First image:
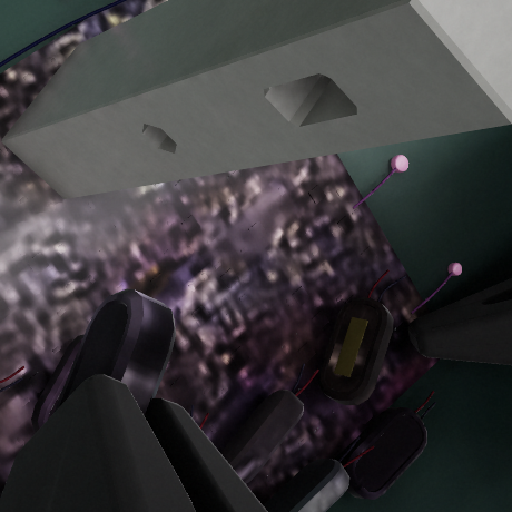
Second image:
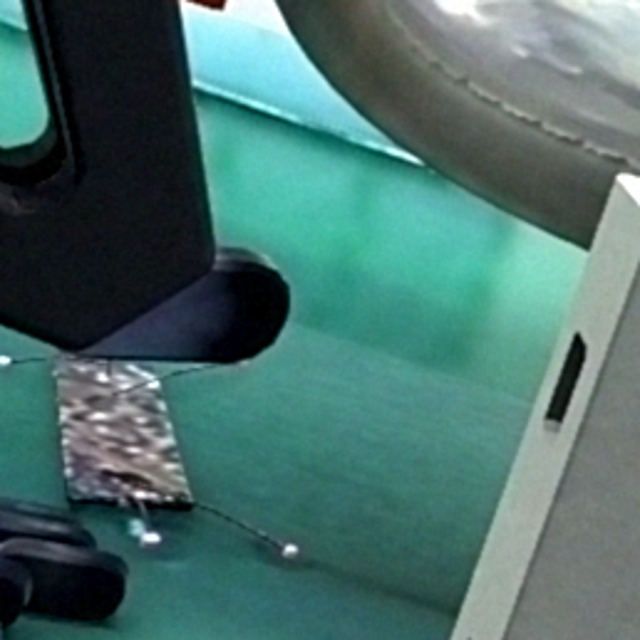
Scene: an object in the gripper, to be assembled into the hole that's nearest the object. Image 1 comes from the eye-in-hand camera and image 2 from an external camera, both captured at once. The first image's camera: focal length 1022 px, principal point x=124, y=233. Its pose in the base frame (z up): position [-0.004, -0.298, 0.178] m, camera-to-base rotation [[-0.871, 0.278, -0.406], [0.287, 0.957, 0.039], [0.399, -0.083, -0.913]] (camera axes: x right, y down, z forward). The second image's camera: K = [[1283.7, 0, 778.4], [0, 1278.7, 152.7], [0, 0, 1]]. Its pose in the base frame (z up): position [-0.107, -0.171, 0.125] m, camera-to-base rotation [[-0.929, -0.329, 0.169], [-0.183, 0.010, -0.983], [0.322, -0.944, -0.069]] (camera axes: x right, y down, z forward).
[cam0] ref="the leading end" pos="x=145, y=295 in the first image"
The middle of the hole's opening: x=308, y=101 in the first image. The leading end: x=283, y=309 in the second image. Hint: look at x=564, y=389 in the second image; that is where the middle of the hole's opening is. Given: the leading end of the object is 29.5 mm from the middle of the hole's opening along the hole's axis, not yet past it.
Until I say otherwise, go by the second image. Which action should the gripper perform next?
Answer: Tilt the object's rear end 8° up in the image and 14° away from the camera, pivoting on its leading end. Move the object 2.2 mm down in the image and 2.5 mm toward the camera. Then push it straight in.
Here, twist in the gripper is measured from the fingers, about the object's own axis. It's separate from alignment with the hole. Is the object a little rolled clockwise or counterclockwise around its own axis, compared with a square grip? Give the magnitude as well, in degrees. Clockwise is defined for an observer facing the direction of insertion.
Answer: counterclockwise, 1°
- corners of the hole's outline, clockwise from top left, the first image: x=259, y=90, x=324, y=71, x=362, y=113, x=294, y=127
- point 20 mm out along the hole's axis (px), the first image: x=211, y=242
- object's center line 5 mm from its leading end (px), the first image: x=126, y=343
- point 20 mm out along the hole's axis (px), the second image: x=376, y=351
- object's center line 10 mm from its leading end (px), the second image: x=177, y=302
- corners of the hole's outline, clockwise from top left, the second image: x=576, y=327, x=589, y=350, x=551, y=453, x=540, y=426
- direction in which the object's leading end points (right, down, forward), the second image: [0.75, 0.14, 0.64]
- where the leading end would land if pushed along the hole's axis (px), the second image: x=562, y=367
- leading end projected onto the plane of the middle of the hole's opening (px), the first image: x=296, y=79
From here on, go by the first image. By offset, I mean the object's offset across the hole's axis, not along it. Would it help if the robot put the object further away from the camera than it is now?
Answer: Yes
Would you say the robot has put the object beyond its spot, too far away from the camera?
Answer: No
